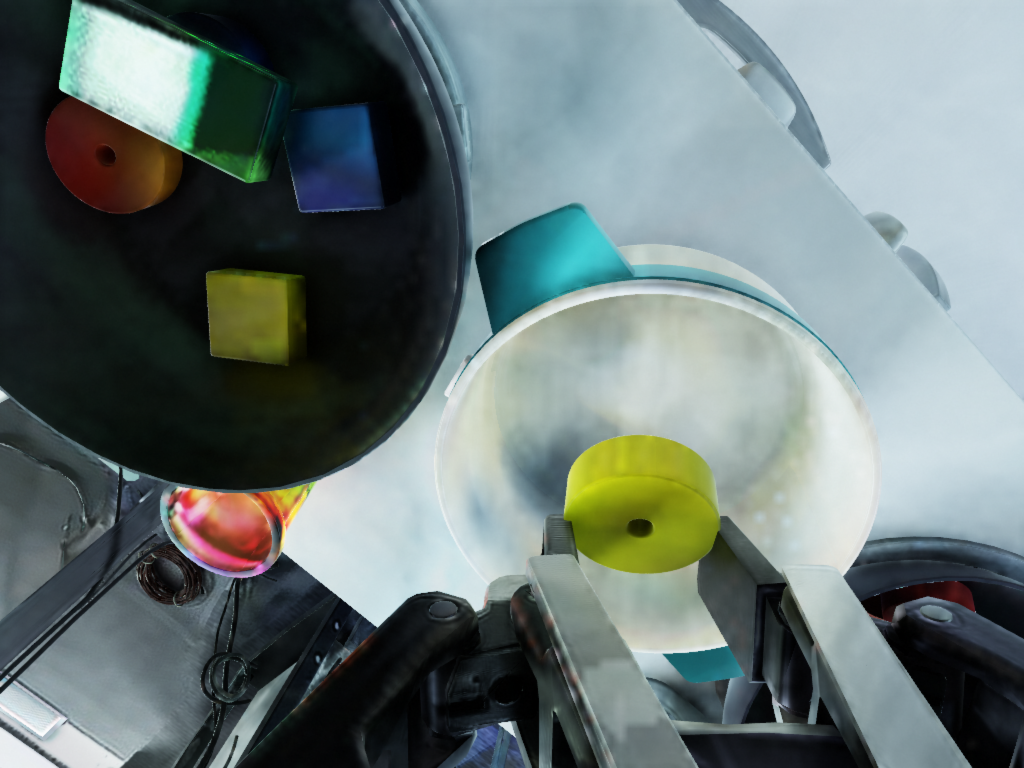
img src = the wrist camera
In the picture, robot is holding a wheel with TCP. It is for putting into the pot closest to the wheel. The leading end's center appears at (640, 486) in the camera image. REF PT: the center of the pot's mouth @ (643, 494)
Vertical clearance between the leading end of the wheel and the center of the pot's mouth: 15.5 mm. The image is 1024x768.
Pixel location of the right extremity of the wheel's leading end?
(715, 488)
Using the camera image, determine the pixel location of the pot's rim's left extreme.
(443, 490)
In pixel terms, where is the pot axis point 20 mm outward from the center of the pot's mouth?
(644, 539)
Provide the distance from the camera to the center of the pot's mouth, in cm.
19.0 cm
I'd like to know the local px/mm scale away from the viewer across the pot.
2.9
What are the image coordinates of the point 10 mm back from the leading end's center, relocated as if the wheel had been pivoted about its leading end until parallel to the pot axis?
(640, 510)
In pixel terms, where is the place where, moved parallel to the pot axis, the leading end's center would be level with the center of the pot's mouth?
(639, 454)
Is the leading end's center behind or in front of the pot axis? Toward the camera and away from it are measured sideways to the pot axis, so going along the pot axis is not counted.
in front
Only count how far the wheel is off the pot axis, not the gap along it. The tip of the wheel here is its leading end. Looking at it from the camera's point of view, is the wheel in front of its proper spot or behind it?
front
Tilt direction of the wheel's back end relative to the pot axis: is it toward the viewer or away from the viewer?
away
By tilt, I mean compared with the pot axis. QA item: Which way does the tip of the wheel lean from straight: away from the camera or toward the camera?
The tip leans 13° toward the camera.
